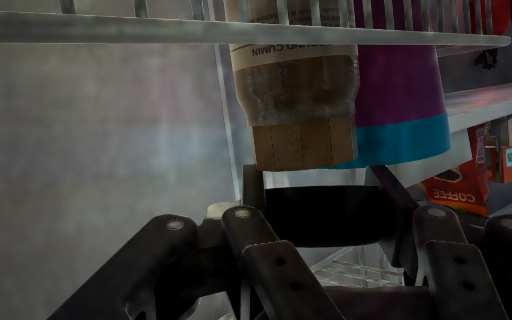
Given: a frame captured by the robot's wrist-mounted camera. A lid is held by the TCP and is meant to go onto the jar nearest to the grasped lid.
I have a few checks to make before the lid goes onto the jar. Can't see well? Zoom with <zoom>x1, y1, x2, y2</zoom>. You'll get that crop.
<zoom>220, 70, 460, 310</zoom>
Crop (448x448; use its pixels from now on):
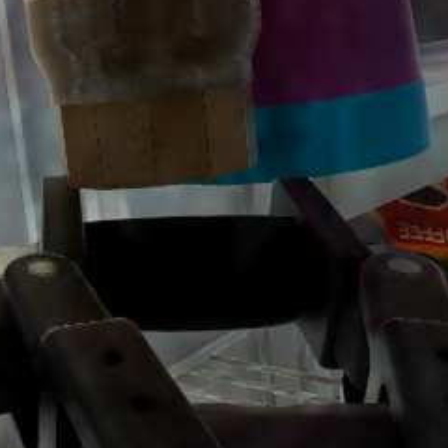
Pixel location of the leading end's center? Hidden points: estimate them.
[181, 221]
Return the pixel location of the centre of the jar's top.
[160, 172]
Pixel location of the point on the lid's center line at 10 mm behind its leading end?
[183, 272]
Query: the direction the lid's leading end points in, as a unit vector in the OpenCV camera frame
[-0.03, -0.99, 0.11]
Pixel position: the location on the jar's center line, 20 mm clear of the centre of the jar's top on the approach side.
[171, 270]
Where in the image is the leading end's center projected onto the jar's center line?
[166, 222]
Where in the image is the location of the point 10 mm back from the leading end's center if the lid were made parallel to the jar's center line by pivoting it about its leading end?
[186, 270]
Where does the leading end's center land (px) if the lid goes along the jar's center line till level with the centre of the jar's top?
[176, 171]
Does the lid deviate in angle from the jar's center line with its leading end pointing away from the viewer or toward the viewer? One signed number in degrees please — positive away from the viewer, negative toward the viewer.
15
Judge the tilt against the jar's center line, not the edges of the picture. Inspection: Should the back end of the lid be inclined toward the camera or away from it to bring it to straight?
The back end should be inclined 15° away from the camera.
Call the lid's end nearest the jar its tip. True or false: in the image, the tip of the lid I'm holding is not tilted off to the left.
True
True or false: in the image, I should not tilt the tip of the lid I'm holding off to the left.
False
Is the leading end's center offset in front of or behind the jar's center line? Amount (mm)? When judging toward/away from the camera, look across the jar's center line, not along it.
Can't tell exactly from this view: probably between 6.0 mm in front and 5.0 mm behind. I'd look again from closer, or from another side.
